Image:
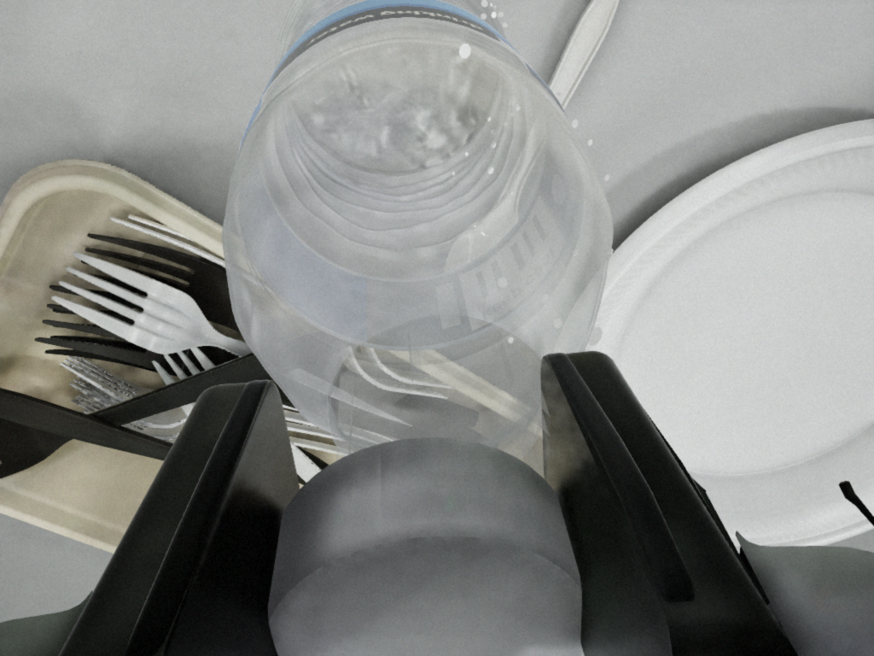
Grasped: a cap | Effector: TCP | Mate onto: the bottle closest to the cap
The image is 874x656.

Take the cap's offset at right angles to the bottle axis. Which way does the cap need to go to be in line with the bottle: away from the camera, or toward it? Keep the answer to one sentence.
It needs to go toward the camera.

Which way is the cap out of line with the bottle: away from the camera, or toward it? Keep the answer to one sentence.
It is out of line away from the camera.

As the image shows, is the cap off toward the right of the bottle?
No
